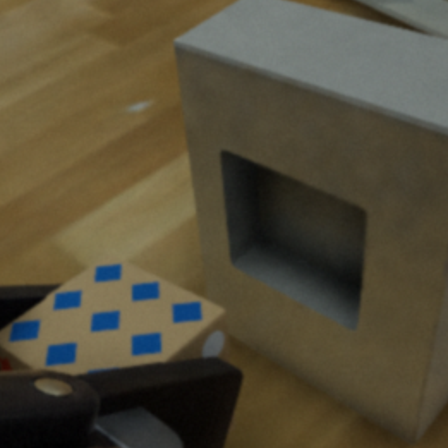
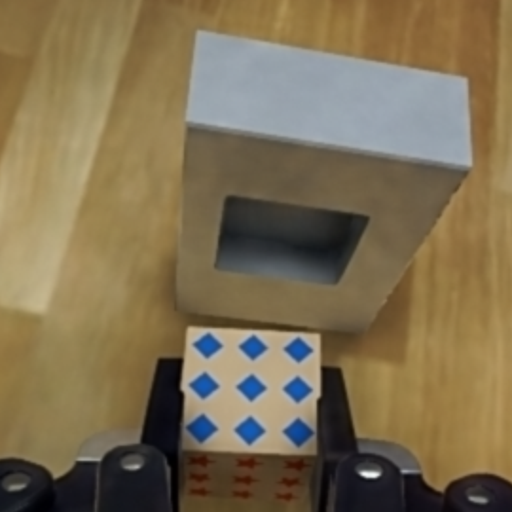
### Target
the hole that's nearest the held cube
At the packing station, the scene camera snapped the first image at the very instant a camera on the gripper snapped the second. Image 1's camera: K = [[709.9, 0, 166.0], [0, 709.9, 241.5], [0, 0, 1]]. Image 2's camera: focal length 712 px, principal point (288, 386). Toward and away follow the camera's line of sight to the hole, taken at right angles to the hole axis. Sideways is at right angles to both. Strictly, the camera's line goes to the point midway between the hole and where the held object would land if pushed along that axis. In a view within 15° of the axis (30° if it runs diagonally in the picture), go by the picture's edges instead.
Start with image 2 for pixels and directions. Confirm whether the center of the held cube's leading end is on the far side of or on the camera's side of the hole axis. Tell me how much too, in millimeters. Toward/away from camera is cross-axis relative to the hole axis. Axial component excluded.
far side, 6 mm
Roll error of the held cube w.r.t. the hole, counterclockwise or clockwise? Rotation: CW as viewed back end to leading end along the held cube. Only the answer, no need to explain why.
counterclockwise
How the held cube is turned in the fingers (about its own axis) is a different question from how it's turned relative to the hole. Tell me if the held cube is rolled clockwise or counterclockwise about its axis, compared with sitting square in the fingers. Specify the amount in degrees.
clockwise, 1°
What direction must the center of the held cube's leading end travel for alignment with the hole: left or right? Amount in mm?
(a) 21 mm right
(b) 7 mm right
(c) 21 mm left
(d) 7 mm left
b
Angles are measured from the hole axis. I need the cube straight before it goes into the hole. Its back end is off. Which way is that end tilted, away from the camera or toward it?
Toward the camera.
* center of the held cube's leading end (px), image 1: (176, 337)
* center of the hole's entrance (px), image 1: (289, 241)
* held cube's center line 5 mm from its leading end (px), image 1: (158, 351)
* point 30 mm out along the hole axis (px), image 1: (191, 332)
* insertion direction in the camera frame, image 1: [0.68, -0.56, 0.48]
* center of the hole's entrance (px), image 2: (287, 244)
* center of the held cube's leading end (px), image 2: (252, 359)
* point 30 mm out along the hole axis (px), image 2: (280, 355)
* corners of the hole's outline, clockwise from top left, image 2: (225, 194), (371, 215), (337, 286), (213, 270)
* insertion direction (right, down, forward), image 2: [0.05, -0.93, 0.36]
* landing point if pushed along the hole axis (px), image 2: (259, 256)
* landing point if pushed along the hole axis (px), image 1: (267, 254)
